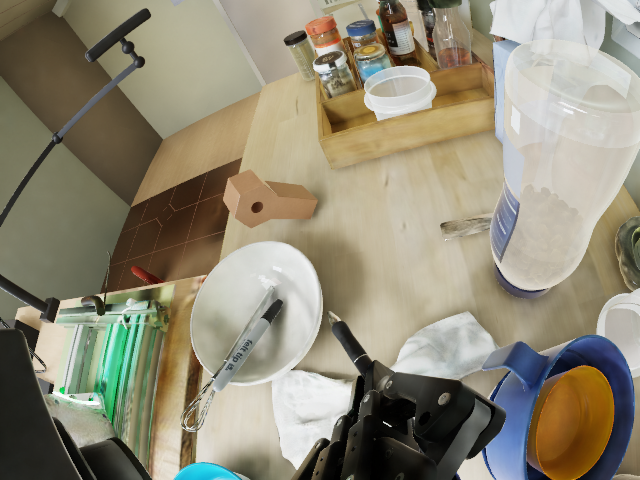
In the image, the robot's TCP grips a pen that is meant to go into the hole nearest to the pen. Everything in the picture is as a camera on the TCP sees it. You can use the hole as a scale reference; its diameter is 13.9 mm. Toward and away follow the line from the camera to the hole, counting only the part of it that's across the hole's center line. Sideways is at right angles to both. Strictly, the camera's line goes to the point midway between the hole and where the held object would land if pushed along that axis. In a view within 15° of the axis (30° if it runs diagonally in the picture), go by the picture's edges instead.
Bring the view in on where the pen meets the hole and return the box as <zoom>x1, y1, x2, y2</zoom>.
<zoom>170, 160, 400, 390</zoom>
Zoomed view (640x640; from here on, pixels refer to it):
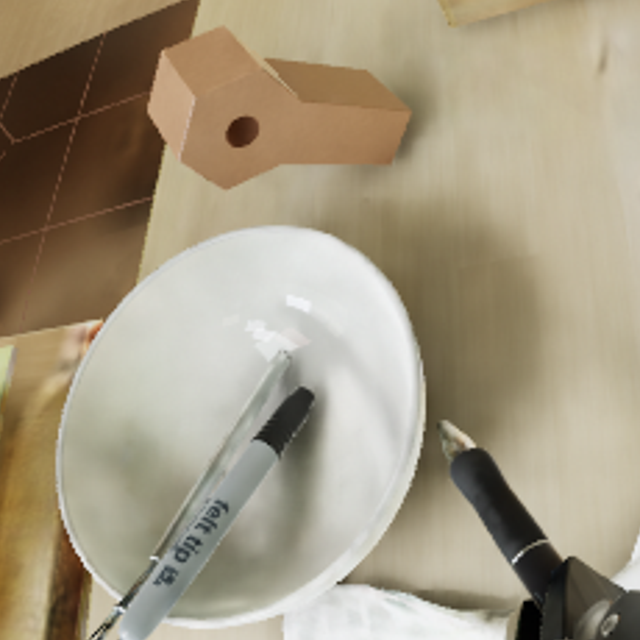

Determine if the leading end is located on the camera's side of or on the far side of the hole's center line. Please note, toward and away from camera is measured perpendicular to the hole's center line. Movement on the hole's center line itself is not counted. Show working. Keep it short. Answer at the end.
Leading end at (441, 423), hole at (242, 131)
Gap along the axis ≈ 146.7 mm
Pushed straight in, it lands at (230, 146)
Its miss has a component of 4.4 px away from the camera
Scale that way ≈ 2.05 px/mm
Offset = 4.4 / 2.05 = 2.1 mm
Answer: Far side

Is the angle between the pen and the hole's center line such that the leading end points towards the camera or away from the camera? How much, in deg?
5 deg away

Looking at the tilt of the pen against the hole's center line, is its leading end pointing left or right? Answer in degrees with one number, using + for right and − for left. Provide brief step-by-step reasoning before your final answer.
Leading end at (441, 423)
50 mm back along its center line: (539, 566)
If it were straight, that would be at (553, 562)
The difference has a component of 13.5 px left
At about 4.16 px/mm, that's 13.5 / 4.16 = 3.2 mm
Its tail end leans asin(3.2 / 50) = 4° that way, so its leading end points right
Answer: +4

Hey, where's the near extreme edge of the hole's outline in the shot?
(234, 120)

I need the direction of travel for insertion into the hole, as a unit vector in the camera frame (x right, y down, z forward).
[-0.53, -0.57, 0.63]

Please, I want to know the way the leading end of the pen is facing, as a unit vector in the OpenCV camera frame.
[-0.45, -0.56, 0.70]
